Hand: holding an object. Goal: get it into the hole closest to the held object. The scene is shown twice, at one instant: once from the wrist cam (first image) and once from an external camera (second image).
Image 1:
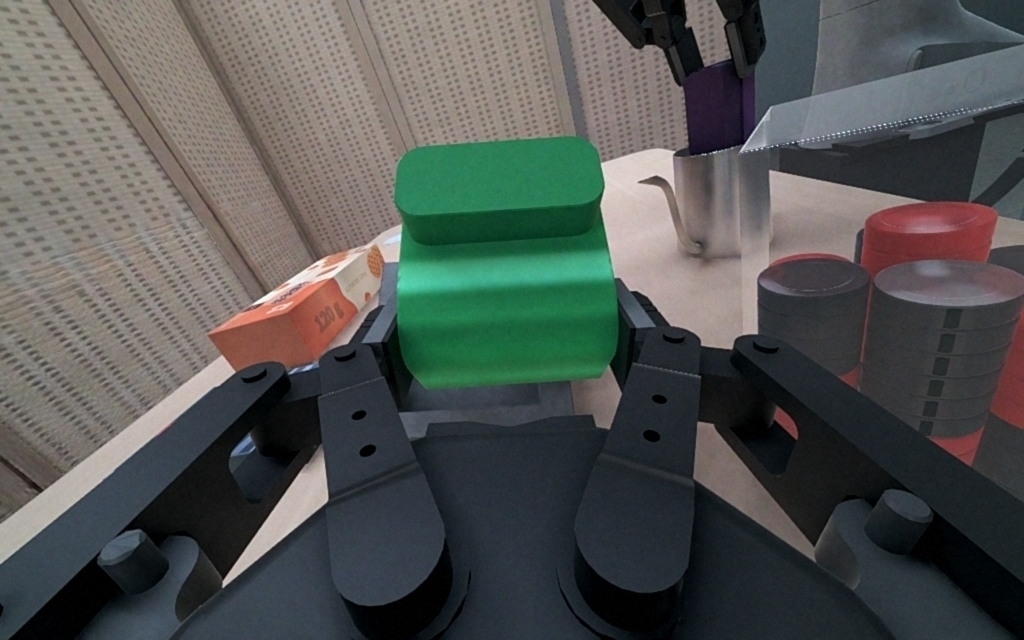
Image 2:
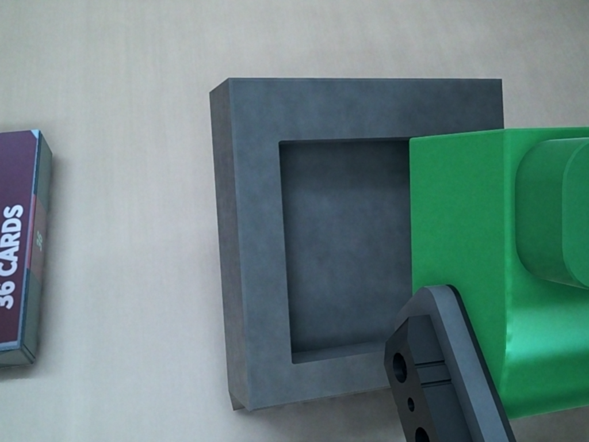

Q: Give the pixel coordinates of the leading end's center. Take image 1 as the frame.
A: [508, 305]
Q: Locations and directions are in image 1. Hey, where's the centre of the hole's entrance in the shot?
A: [468, 341]
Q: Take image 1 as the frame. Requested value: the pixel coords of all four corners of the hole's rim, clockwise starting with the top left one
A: [405, 288], [529, 281], [542, 403], [394, 413]
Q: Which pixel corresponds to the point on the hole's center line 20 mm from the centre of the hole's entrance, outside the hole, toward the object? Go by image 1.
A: [463, 321]
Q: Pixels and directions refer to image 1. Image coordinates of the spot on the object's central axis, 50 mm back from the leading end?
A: [500, 219]
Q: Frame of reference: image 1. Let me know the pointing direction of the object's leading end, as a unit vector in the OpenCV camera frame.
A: [0.03, 0.43, 0.90]
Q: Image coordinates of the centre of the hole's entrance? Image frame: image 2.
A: [385, 244]
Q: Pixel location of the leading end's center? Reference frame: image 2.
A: [517, 256]
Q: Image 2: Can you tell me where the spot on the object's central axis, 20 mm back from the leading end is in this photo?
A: [573, 267]
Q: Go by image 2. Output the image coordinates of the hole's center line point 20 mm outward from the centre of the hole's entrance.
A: [419, 247]
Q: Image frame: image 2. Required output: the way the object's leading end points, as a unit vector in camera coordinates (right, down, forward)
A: [-0.32, -0.07, 0.95]
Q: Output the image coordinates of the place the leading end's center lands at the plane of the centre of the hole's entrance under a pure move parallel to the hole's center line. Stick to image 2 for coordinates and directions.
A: [441, 249]
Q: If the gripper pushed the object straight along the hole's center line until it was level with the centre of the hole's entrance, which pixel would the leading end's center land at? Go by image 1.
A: [509, 344]
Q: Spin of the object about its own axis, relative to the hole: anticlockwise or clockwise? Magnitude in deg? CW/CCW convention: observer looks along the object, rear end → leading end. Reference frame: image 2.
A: 0 deg
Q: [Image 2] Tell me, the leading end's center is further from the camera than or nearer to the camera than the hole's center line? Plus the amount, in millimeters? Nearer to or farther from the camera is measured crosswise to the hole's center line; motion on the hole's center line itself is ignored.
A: Further, 19.7 mm
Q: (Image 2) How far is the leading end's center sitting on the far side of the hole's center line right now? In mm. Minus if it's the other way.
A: 19.7
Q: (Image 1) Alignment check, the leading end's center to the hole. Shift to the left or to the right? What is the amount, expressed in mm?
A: Left, 19.1 mm
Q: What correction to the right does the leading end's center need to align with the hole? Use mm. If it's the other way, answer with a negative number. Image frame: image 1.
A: -19.1
